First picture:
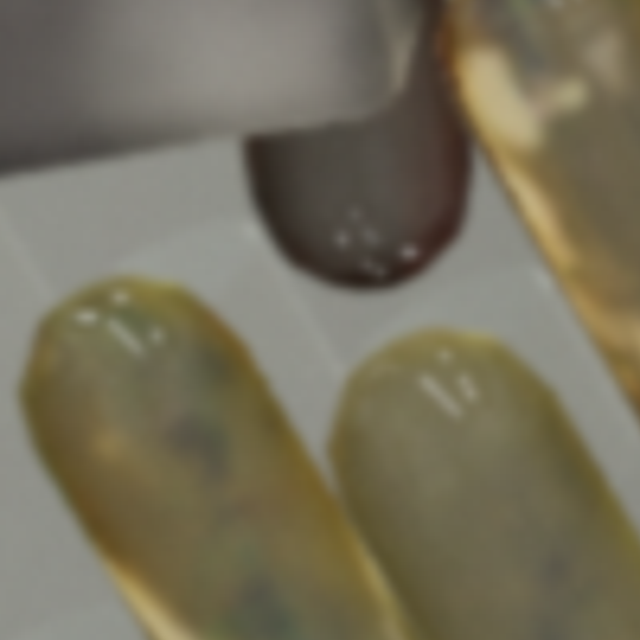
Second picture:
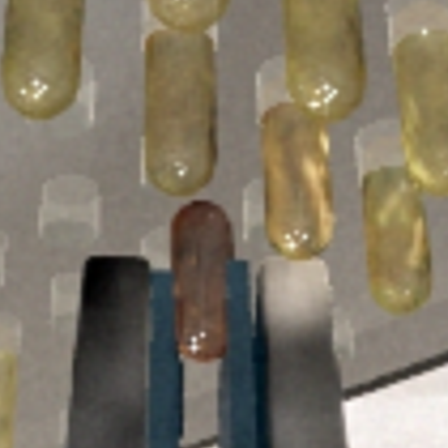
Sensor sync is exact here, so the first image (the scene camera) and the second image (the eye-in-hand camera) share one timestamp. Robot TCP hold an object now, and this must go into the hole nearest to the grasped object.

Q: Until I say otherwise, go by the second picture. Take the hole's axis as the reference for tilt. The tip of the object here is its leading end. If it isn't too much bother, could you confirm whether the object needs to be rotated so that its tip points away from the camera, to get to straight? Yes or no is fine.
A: No
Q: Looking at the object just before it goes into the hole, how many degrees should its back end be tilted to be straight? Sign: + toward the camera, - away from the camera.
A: -20°
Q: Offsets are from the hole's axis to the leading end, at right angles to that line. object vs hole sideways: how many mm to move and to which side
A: 2.6 mm, left
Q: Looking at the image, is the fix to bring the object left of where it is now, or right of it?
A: The fix is to bring it left.
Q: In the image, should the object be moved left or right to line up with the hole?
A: Left
